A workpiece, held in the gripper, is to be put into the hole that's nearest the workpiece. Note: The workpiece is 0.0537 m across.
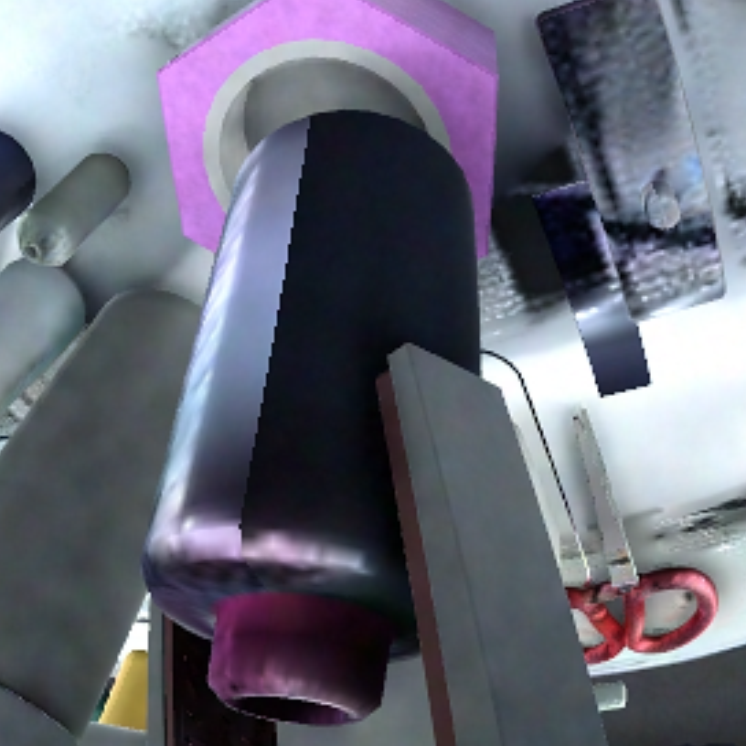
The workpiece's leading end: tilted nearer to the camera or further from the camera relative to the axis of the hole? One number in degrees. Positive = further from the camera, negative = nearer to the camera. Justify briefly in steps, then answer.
Leading end at [352, 207]
50 mm back along its center line: [335, 380]
If it were straight, that would be at [301, 350]
The difference has a component of 17.3 px further from the camera
At about 4.28 px/mm, that's 17.3 / 4.28 = 4.0 mm
Its rear end leans asin(4.0 / 50) = 5° that way, so its leading end points nearer to the camera
=> -5
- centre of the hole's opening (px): [323, 163]
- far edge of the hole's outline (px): [290, 248]
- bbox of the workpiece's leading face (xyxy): [240, 106, 466, 290]
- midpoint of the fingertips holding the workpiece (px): [310, 464]
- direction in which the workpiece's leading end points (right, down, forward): [0.14, -0.62, 0.77]
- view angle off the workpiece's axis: 37°
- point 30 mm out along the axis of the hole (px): [294, 225]
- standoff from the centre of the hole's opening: 16.5 mm
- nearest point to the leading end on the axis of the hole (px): [309, 195]
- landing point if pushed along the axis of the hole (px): [364, 174]
